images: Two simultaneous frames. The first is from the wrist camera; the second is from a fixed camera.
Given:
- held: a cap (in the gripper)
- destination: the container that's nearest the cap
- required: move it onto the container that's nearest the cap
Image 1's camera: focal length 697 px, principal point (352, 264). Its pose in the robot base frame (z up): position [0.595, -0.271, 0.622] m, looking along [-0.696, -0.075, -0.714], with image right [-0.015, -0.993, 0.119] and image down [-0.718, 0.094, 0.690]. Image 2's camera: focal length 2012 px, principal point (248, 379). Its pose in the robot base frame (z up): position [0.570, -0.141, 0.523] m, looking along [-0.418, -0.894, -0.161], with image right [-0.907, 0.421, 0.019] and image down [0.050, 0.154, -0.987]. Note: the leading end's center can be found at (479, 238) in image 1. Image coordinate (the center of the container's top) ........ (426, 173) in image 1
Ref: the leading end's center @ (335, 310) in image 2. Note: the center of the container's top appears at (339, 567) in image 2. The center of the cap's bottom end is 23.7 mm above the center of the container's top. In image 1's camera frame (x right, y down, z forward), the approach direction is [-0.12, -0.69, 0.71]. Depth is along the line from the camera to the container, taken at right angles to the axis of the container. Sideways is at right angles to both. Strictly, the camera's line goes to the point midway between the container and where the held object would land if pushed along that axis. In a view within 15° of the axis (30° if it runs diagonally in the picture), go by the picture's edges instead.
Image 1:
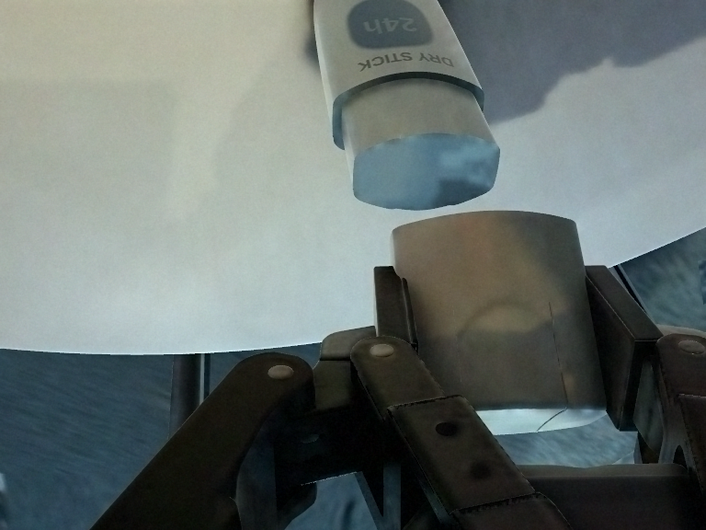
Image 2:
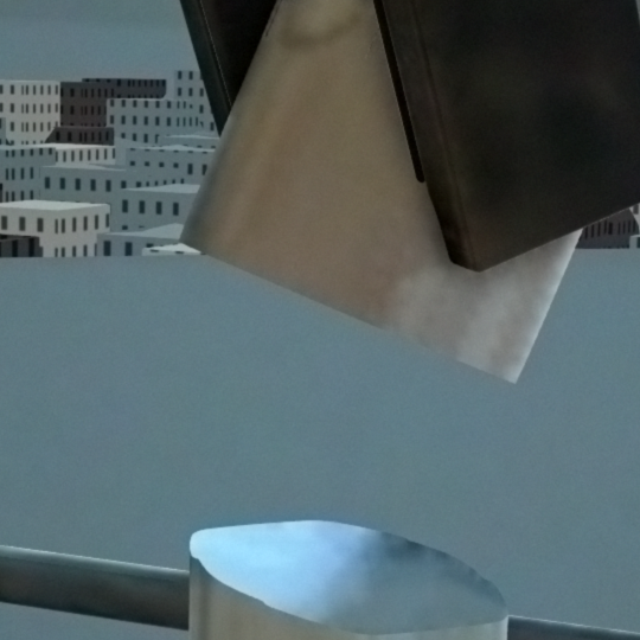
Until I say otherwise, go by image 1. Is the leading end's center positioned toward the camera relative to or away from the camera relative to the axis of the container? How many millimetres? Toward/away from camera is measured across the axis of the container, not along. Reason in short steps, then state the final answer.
Image 1: leading end at (479, 238), container at (426, 173)
Image 2: leading end at (335, 310), container at (339, 567)
Let g be the gap along the axis, d the offset away from image 1's camera, and s the offset to the right in image 1
s ≈ 7.2 mm
In image 1 it looks 19.4 mm out along the axis: 0.62 g + 0.78 d - 0.02 s = 19.4
In image 2 it looks 25.3 mm out along the axis: 0.97 g + 0.18 d + 0.17 s = 25.3
Solving: g = 23.7 mm, d = 6.2 mm
Answer: away, 6.2 mm
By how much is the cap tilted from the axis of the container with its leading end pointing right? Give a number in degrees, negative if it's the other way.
12
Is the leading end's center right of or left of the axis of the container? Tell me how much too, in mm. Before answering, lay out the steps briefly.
Leading end at (479, 238), container at (426, 173)
Gap along the axis ≈ 23.7 mm
Pushed straight on, it lands at (457, 181)
Its miss has a component of 27.1 px right
Scale that way ≈ 3.76 px/mm
Offset = 27.1 / 3.76 = 7.2 mm
Answer: right, 7.2 mm
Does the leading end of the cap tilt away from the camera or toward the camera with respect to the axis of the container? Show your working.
If it were straight, the cap would be seen about 45° from end-on
It's seen about 64° from end-on
Its rear end leans 64 - 45 = 19° away from the camera, so its leading end points toward the camera
Answer: toward
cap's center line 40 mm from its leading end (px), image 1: (498, 399)
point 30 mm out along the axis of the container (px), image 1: (451, 249)
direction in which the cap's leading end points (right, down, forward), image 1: [-0.03, -0.91, 0.41]
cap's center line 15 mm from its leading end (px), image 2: (395, 170)
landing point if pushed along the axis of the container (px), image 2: (329, 543)
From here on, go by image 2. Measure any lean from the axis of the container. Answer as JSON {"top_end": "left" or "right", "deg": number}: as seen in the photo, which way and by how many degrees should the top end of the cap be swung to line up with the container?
{"top_end": "left", "deg": 21}
